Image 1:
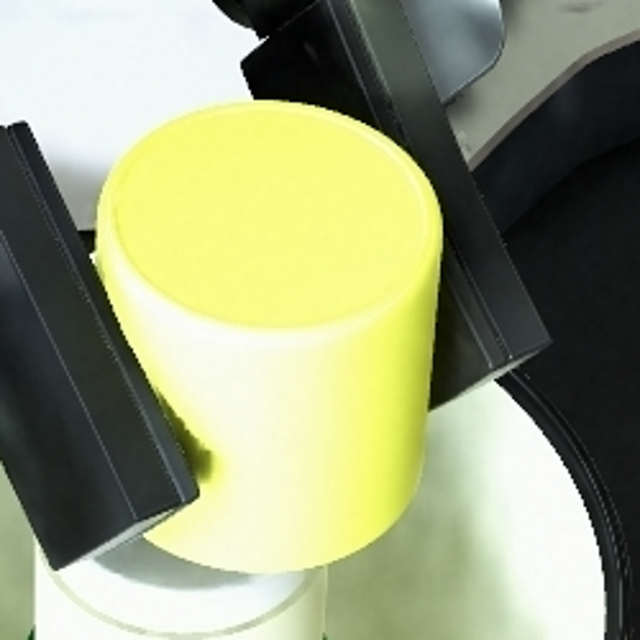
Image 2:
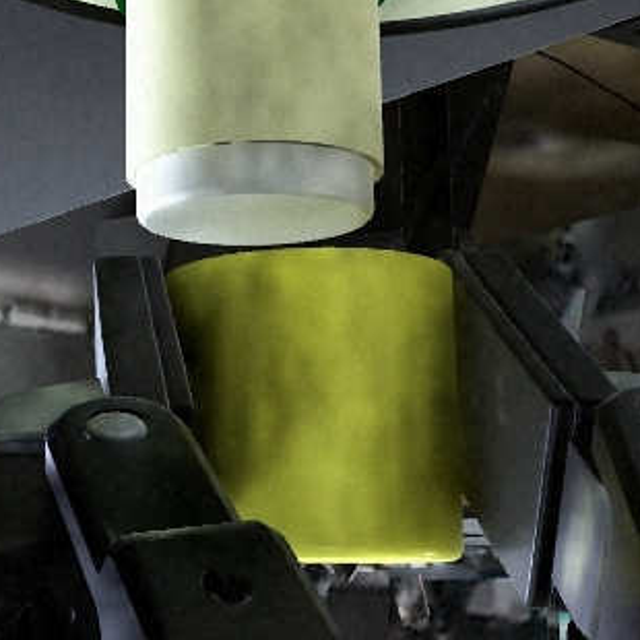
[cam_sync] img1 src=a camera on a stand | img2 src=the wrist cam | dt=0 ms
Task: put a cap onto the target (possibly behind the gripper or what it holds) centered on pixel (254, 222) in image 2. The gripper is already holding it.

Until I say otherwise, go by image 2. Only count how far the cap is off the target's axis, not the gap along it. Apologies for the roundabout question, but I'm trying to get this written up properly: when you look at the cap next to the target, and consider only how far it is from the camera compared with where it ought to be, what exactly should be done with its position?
Move it closer to the camera
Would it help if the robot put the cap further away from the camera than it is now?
No
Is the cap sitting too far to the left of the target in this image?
No
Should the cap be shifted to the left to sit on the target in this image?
Yes
